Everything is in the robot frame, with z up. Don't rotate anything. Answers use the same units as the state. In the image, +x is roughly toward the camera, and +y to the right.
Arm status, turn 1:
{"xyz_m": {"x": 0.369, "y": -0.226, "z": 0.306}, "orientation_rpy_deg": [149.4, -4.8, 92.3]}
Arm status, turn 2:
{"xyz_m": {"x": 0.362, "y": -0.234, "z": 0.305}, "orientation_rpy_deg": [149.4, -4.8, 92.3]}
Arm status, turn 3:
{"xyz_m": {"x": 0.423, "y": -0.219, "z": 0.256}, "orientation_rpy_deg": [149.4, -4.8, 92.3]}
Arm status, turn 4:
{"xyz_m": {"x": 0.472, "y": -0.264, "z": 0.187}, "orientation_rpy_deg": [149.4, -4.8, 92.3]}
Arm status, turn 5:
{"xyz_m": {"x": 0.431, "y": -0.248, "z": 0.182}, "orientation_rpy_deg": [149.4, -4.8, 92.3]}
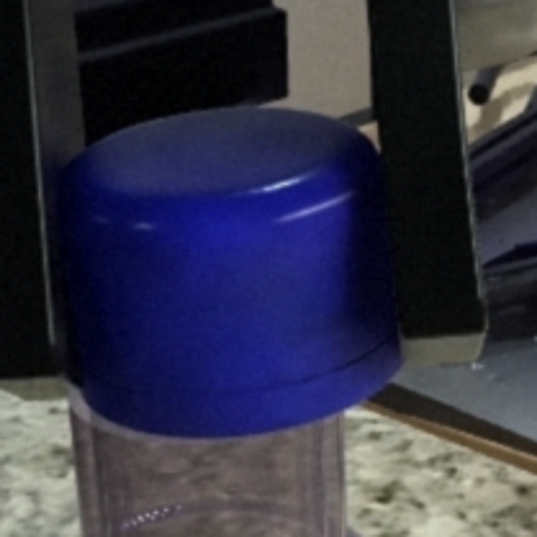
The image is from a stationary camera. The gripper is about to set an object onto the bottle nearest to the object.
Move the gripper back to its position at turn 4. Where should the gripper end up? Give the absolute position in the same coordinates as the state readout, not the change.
{"x": 0.472, "y": -0.264, "z": 0.187}
